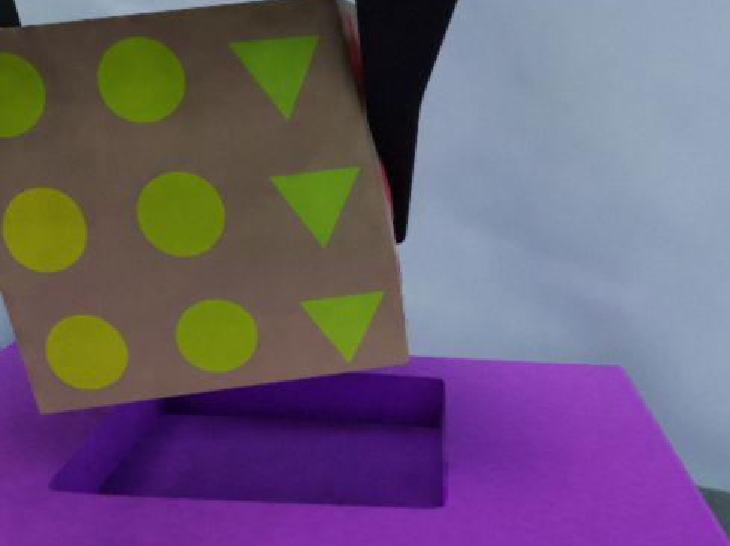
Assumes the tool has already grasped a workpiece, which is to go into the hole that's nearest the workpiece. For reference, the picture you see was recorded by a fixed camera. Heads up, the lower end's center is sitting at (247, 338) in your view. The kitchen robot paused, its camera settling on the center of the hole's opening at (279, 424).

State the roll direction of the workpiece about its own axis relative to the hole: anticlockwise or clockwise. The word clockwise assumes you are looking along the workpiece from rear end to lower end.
anticlockwise
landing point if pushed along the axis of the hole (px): (247, 418)
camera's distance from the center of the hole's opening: 17.8 cm
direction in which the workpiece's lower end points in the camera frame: [0.10, 0.95, 0.28]
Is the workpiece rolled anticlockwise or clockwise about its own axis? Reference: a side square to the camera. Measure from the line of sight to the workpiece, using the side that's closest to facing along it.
clockwise
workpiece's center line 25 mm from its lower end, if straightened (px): (248, 202)
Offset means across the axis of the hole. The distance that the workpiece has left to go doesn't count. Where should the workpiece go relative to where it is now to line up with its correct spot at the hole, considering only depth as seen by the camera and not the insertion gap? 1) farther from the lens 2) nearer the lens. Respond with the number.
2
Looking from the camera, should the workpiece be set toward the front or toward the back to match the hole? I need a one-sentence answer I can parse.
It should be set toward the front.
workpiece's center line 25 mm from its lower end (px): (223, 203)
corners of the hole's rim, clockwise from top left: (155, 362), (444, 377), (450, 509), (39, 492)
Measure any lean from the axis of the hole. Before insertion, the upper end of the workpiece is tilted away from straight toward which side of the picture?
Left
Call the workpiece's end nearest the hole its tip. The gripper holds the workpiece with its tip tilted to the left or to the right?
The tip is tilted to the right.
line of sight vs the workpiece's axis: 74.7°
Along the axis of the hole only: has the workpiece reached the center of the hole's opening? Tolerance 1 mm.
no
